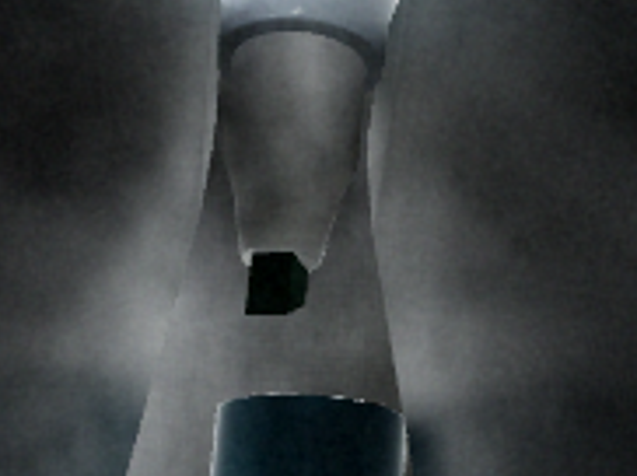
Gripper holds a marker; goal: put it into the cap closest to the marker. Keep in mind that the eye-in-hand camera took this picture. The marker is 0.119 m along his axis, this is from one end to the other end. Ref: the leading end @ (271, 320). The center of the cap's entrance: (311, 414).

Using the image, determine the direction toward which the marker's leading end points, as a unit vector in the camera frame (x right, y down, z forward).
[-0.07, 0.84, -0.54]
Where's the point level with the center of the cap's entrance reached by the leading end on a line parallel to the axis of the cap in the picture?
(264, 411)
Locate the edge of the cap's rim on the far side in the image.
(308, 429)
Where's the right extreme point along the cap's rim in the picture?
(394, 419)
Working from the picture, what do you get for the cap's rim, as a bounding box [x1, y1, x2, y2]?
[228, 395, 395, 430]
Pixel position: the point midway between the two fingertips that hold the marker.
(289, 80)
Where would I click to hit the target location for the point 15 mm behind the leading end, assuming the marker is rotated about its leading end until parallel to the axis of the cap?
(286, 147)
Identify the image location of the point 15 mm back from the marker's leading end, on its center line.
(288, 147)
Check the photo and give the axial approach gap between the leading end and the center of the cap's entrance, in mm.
7.2
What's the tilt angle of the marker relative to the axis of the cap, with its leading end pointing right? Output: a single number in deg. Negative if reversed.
-0.7
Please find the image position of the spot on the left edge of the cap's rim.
(227, 407)
